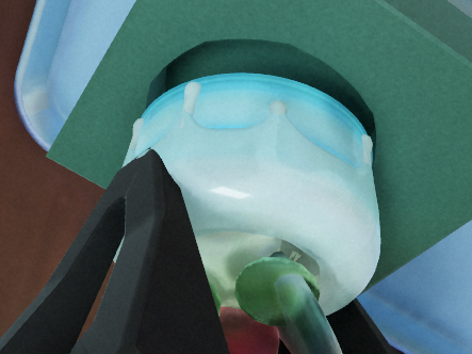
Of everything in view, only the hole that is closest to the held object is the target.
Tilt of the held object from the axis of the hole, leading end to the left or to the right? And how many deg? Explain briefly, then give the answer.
Leading end at (253, 158)
50 mm back along its center line: (232, 333)
If it were straight, that would be at (207, 315)
The difference has a component of 30.3 px to the right
At about 4.54 px/mm, that's 30.3 / 4.54 = 6.7 mm
Its tail end leans asin(6.7 / 50) = 8° that way, so its leading end points to the left
Final answer: 8 degrees left

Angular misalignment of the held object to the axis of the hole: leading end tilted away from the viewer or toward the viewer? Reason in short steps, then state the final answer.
Leading end at (253, 158)
50 mm back along its center line: (232, 333)
If it were straight, that would be at (207, 315)
The difference has a component of 13.5 px away from the viewer
At about 2.47 px/mm, that's 13.5 / 2.47 = 5.5 mm
Its tail end leans asin(5.5 / 50) = 6° that way, so its leading end points toward the viewer
Final answer: toward
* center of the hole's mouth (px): (258, 139)
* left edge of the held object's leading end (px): (133, 136)
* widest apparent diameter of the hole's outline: 239 px
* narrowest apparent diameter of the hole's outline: 176 px
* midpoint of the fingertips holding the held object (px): (233, 219)
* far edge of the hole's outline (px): (236, 214)
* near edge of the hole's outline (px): (286, 43)
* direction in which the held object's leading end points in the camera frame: [0.06, -0.71, 0.70]
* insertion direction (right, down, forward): [0.17, -0.60, 0.78]
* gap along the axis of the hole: 8.8 mm
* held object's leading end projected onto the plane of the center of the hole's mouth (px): (259, 138)
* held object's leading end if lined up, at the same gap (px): (252, 159)
